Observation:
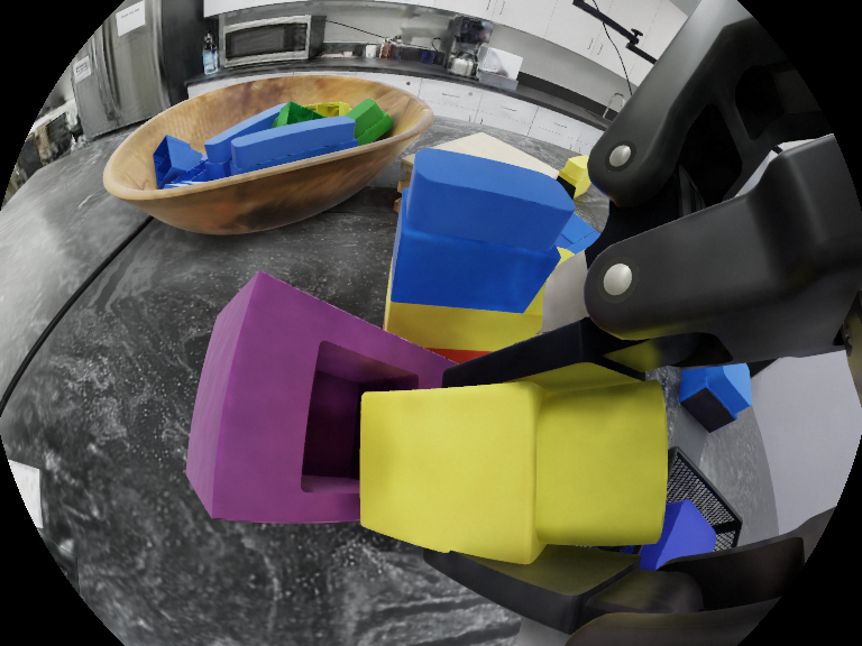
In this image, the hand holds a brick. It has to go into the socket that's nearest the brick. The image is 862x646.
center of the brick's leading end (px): [406, 456]
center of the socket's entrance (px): [369, 425]
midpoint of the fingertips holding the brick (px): [472, 466]
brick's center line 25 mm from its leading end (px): [497, 464]
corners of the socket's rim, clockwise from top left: [320, 338], [419, 375], [411, 491], [300, 492]
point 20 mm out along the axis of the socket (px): [432, 426]
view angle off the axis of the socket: 39.8 deg
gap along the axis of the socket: 4.7 mm
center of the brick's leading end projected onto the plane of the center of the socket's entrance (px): [393, 455]
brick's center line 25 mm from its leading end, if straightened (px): [494, 461]
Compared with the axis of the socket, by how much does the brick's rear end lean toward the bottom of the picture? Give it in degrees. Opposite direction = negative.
+1.4
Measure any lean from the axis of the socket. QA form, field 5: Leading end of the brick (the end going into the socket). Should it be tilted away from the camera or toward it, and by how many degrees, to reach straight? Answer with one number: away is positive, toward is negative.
3.0°
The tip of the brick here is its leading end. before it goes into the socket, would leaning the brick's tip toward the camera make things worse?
yes
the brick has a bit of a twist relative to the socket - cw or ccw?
ccw
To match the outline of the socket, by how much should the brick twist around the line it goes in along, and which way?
Clockwise, 6.8°.
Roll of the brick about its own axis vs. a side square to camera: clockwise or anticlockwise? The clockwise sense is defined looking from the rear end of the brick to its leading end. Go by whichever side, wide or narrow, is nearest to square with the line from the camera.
anticlockwise
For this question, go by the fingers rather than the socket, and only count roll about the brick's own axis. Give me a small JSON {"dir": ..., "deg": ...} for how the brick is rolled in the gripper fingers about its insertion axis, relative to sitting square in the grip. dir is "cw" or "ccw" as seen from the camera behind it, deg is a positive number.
{"dir": "ccw", "deg": 8.6}
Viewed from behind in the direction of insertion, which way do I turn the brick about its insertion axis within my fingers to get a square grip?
Clockwise
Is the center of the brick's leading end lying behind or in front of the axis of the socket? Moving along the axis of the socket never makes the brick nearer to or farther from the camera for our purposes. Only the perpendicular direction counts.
behind
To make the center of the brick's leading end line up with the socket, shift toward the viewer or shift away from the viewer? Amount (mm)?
9.0 mm toward
